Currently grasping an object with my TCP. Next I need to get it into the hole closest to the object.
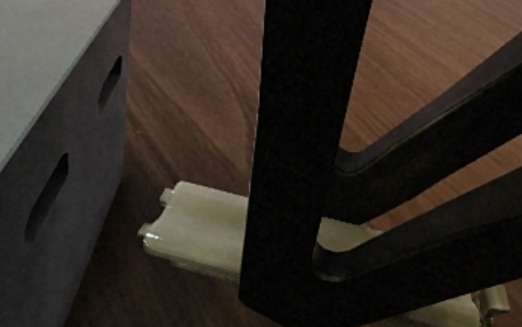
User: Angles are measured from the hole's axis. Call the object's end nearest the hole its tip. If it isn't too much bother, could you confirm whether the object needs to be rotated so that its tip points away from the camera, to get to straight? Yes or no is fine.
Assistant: No
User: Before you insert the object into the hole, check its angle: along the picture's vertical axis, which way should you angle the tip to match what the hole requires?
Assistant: Down
